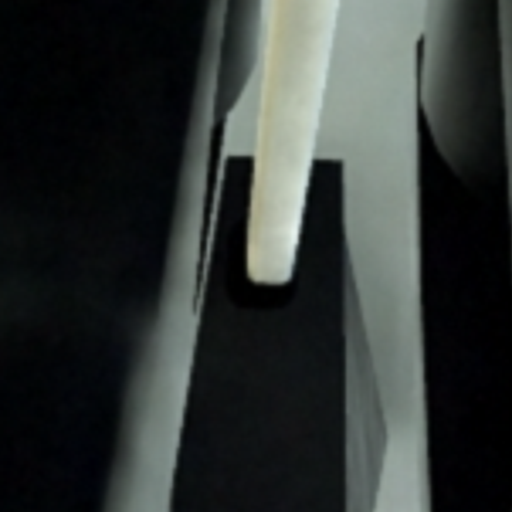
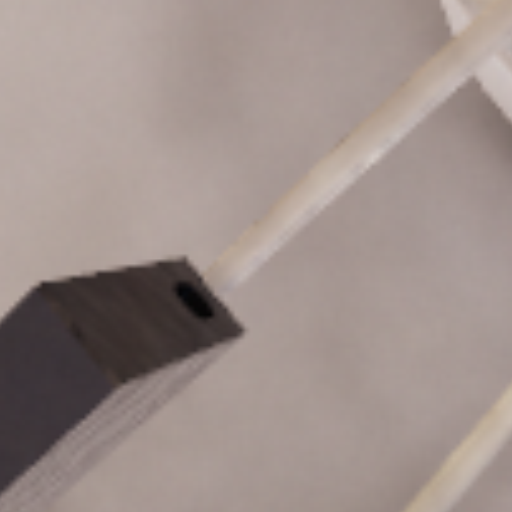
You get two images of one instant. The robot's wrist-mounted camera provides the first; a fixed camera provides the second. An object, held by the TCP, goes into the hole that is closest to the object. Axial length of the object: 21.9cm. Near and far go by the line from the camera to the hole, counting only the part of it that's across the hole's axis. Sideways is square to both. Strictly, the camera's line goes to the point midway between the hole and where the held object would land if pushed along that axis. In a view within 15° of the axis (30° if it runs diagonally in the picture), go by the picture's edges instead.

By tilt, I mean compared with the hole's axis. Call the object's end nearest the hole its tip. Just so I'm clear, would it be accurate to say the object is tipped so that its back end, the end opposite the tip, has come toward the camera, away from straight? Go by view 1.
Yes
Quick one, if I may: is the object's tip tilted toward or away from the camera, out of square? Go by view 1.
Away
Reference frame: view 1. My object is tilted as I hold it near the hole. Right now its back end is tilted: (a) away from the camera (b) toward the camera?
b
